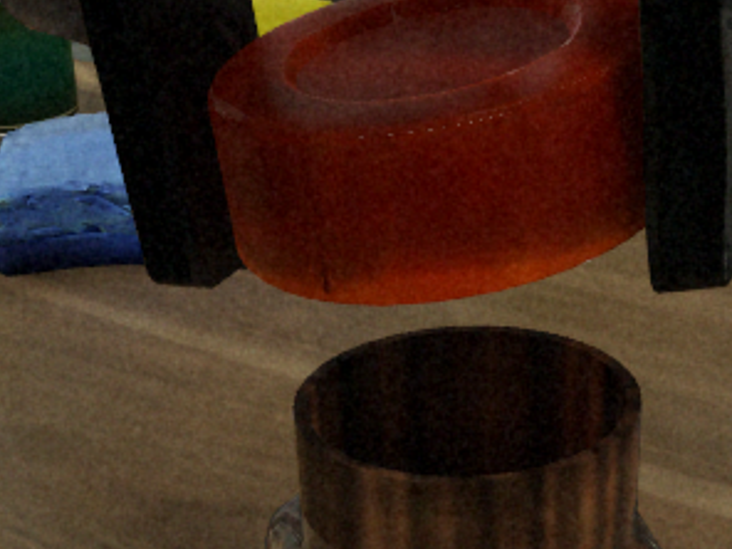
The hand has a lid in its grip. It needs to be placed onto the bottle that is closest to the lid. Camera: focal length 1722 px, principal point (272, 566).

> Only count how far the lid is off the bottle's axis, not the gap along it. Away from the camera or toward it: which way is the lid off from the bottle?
toward

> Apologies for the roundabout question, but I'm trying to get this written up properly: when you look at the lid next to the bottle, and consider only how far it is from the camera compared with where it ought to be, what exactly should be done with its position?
Move it farther from the camera

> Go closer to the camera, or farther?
Farther.

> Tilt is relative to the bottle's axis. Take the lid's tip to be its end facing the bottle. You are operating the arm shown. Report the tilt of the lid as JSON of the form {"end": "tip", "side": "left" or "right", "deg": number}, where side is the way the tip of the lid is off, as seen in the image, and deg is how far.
{"end": "tip", "side": "right", "deg": 7}

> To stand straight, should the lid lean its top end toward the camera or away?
away

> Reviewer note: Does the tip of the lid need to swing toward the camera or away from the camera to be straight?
The tip needs to swing 3° toward the camera.

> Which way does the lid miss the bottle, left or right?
left

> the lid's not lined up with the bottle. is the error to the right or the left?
to the left
